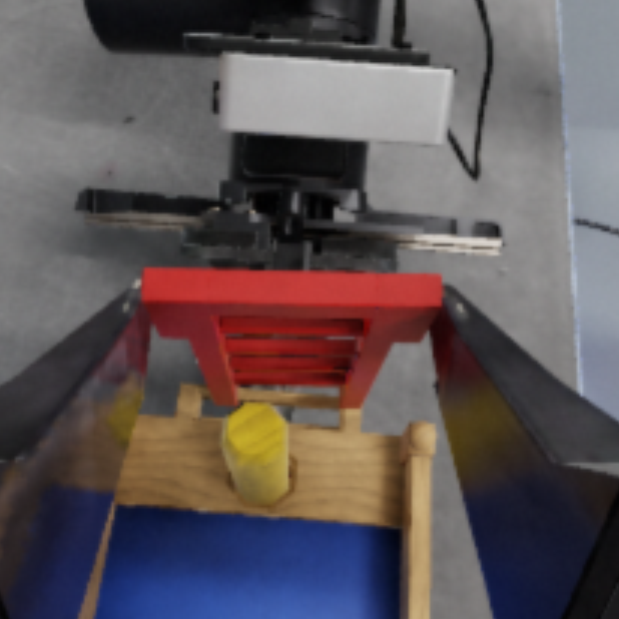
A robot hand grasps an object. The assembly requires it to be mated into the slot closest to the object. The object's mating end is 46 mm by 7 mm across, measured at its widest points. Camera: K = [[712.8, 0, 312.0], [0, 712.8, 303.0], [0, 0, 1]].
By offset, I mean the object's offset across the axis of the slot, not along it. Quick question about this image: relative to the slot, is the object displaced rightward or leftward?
It's displaced rightward.
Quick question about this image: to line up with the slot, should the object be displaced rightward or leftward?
It should be displaced leftward.
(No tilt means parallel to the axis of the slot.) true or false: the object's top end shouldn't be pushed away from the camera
false
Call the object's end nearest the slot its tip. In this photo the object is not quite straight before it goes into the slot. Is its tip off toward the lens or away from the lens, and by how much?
Away from the lens, 5°
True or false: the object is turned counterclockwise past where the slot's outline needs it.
True
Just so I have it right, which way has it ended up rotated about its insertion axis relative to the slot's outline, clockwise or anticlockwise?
Anticlockwise
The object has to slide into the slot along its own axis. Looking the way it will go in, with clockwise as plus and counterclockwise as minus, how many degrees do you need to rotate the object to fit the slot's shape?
+4°
